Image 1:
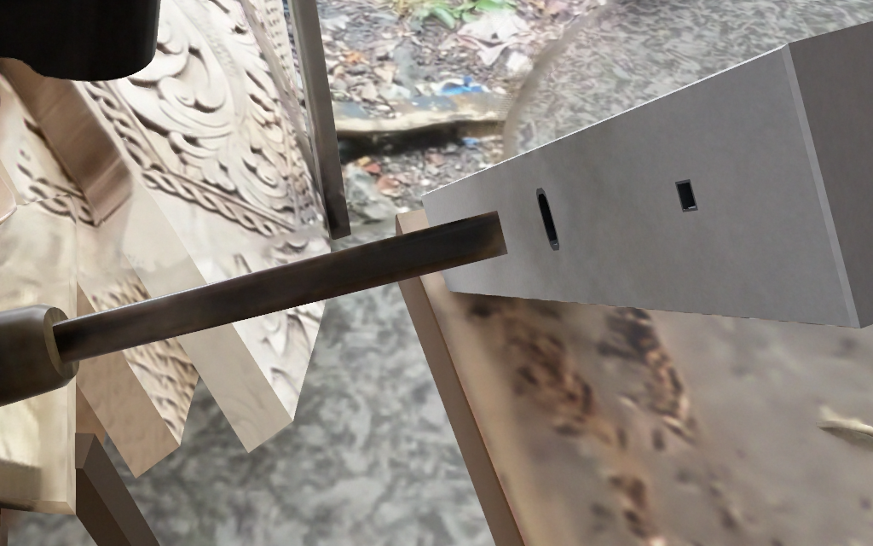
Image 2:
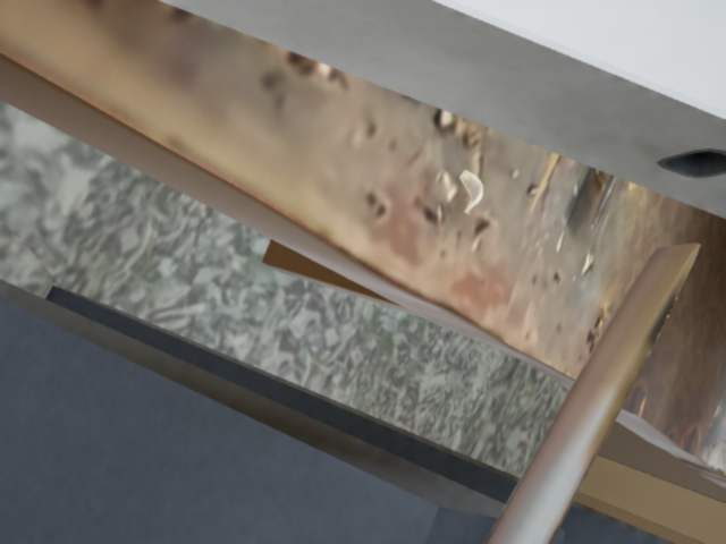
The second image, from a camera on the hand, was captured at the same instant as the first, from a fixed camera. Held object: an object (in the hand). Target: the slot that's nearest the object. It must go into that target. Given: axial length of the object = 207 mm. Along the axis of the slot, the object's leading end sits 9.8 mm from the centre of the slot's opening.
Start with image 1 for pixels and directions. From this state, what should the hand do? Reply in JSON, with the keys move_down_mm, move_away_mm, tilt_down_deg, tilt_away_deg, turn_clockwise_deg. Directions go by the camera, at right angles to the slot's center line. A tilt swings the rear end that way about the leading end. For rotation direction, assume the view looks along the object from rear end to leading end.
{"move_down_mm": 0.1, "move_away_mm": 0.0, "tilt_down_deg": 2, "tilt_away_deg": -12, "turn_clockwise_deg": 0}
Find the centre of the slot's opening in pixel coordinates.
[547, 219]
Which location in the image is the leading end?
[502, 232]
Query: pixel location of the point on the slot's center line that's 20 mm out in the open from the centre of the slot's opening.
[454, 246]
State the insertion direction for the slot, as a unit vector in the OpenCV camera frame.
[0.94, -0.28, 0.20]
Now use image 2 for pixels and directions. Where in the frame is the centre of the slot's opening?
[702, 164]
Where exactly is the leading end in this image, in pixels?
[677, 246]
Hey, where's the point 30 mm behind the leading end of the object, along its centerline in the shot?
[547, 486]
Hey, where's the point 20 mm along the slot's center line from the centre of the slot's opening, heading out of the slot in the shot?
[648, 334]
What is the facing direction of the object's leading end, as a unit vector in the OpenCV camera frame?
[0.51, -0.85, 0.12]
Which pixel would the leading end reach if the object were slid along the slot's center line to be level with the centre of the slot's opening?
[703, 164]
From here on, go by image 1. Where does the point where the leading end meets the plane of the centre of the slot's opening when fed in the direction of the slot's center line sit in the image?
[547, 218]
